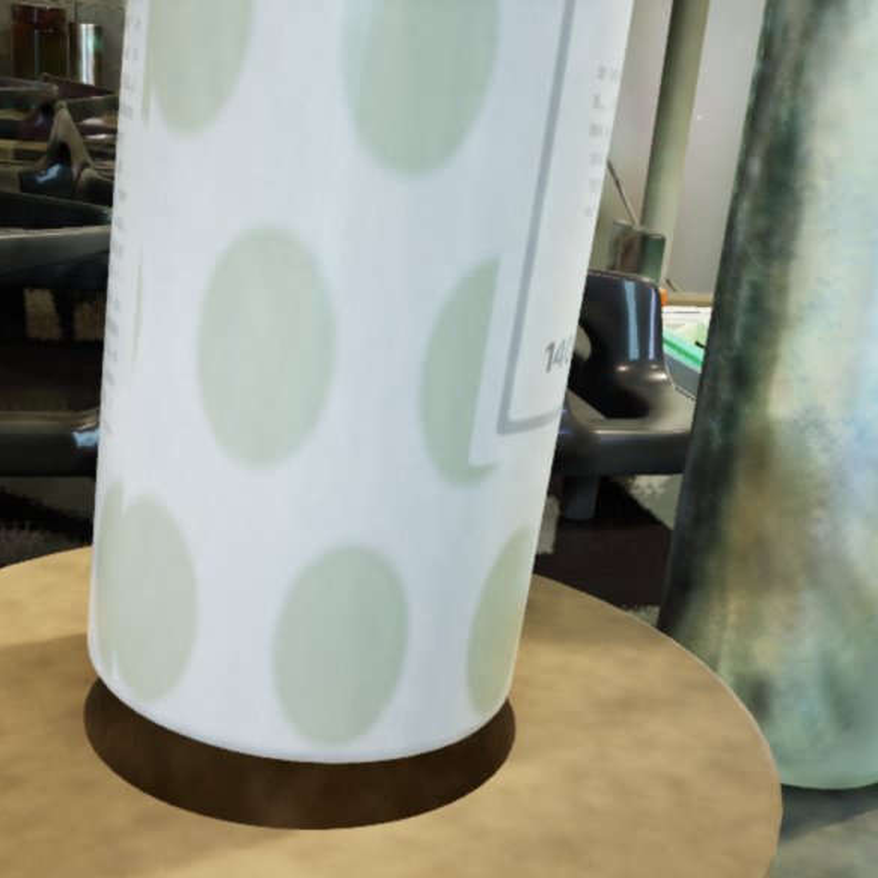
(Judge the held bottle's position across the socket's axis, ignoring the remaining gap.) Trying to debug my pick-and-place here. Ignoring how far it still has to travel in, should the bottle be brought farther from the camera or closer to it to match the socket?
Closer

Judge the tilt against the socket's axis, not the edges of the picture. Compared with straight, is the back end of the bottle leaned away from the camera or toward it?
Away from the camera

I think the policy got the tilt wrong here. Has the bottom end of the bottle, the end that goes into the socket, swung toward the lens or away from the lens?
toward

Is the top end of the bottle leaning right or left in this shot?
Right.

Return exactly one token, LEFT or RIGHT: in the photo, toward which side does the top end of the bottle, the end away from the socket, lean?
RIGHT

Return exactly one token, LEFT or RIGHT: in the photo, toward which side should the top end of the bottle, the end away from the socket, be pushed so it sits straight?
LEFT
